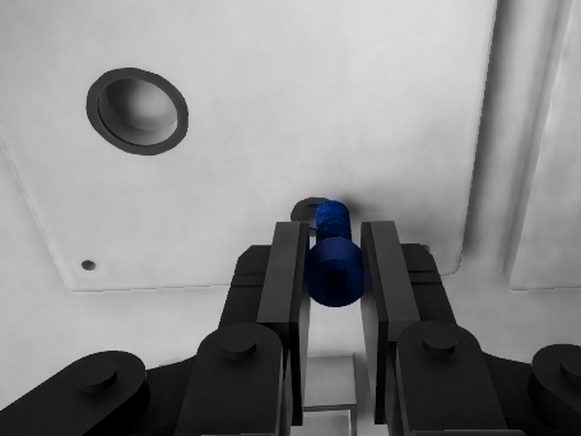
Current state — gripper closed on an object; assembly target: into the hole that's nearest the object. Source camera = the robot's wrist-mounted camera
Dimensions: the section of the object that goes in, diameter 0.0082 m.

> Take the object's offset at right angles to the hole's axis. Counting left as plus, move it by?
4.4 mm
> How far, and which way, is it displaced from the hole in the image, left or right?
4.4 mm right
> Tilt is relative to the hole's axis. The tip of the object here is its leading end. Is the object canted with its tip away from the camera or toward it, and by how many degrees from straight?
Tip away from the camera, 8°
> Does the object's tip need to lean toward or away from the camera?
It needs to lean toward the camera.
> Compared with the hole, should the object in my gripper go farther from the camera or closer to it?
It should go farther from the camera.
